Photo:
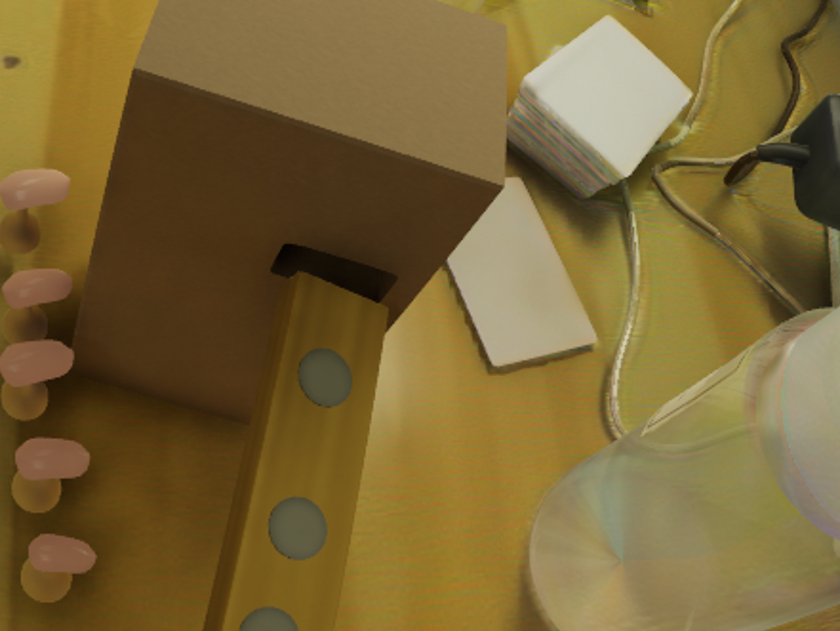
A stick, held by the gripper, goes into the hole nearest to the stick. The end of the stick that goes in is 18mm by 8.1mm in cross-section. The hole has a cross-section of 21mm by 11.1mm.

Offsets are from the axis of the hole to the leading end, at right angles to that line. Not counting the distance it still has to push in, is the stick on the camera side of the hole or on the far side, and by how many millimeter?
On the camera side, 1.5 mm.
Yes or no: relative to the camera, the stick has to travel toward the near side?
No
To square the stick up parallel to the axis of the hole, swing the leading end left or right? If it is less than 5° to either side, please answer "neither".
neither
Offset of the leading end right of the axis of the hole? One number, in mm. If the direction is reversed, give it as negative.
+0.8
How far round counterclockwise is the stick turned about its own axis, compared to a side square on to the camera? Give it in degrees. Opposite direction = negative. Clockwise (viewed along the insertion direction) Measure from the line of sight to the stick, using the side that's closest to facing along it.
-25
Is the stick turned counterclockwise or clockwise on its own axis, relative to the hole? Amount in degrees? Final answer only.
Clockwise, 12°
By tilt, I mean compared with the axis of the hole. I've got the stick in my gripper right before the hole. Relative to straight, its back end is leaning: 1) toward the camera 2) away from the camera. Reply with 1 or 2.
2
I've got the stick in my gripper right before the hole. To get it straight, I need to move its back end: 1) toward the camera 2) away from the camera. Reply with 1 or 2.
1
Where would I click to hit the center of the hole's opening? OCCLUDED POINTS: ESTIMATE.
(333, 273)
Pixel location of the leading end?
(335, 295)
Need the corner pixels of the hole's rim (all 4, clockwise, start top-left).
(285, 240), (401, 275), (378, 304), (268, 272)
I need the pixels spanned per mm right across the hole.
5.7
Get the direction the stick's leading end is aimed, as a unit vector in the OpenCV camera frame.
[0.19, -0.79, 0.58]
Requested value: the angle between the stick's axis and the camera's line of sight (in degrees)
63°
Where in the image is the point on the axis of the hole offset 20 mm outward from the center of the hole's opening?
(316, 374)
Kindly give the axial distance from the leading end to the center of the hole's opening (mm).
5.2 mm
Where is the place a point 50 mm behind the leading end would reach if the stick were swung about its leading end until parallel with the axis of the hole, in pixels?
(286, 578)
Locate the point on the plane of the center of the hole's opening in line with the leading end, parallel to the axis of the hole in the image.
(339, 269)
